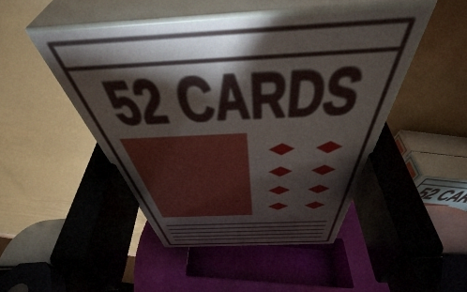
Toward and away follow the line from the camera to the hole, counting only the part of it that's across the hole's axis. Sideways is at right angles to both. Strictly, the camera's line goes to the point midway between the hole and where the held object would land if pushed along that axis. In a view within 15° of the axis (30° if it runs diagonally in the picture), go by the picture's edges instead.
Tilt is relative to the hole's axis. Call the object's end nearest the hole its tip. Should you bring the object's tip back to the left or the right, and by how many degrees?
The left, 11.1°

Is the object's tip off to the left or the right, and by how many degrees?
The right, 11.1°

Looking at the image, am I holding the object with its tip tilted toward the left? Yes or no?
No

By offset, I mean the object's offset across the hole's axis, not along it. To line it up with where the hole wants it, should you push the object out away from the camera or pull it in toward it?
Pull in

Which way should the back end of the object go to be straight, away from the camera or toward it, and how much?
Away from the camera, 6.8 degrees.

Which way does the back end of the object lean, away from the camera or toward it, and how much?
Toward the camera, 6.8 degrees.

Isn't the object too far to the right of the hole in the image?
No

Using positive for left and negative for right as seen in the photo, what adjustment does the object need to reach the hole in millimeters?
-13.9 mm

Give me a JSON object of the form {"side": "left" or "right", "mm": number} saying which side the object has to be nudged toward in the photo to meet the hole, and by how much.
{"side": "right", "mm": 13.9}
